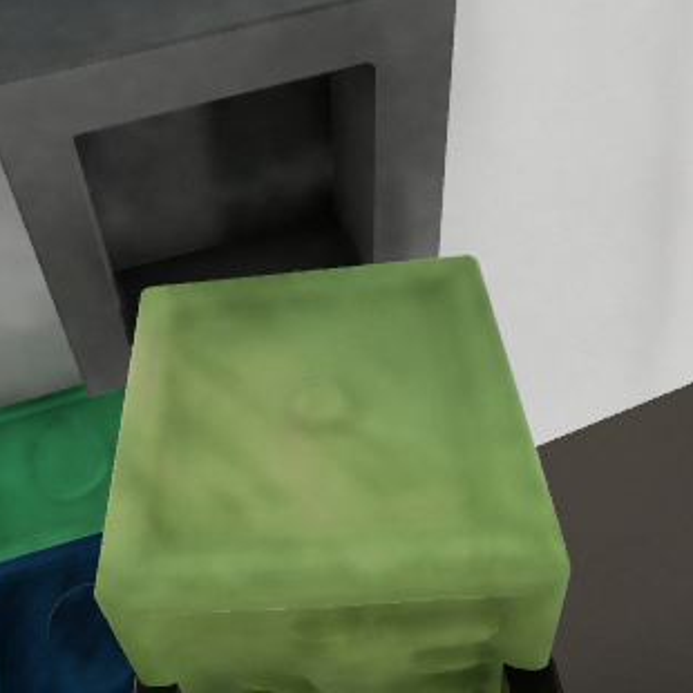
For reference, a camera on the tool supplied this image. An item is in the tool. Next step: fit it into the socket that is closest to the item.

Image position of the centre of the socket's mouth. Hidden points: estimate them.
(240, 218)

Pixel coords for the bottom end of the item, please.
(317, 374)

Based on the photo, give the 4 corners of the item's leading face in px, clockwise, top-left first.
(138, 282), (476, 248), (467, 451), (197, 469)

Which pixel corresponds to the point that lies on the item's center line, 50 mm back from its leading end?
(337, 658)

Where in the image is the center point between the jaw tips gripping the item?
(331, 544)

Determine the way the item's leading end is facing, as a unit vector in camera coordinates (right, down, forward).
[0.03, -0.66, 0.75]

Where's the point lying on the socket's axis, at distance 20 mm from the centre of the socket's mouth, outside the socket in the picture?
(270, 286)

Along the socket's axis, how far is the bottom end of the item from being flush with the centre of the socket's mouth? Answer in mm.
30.7 mm

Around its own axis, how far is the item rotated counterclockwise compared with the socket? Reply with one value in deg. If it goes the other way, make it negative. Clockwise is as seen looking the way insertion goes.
2

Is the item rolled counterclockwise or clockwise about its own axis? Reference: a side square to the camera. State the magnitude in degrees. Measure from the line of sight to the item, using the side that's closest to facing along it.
counterclockwise, 2 deg

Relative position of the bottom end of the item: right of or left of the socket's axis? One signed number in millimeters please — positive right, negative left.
1.5

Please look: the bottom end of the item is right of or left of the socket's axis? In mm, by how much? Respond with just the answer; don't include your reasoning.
right, 1.5 mm

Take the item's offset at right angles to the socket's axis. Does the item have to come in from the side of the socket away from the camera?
Yes

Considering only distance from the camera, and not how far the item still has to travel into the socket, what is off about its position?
It is too far from the camera

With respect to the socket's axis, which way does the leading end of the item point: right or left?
right

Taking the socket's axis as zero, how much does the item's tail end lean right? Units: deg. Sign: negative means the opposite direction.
-15
